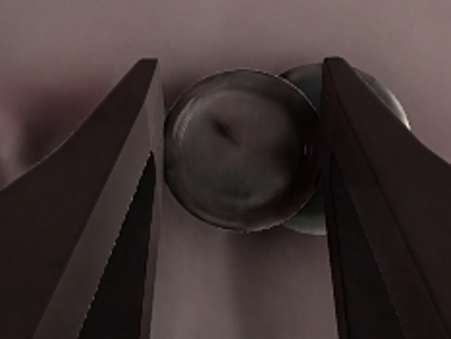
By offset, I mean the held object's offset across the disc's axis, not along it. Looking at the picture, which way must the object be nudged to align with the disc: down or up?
Up
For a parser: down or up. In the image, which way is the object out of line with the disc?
down
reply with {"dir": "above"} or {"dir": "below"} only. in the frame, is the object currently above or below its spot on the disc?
{"dir": "below"}
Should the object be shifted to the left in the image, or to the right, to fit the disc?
It should be shifted to the right.
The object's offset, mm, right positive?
-13.3 mm
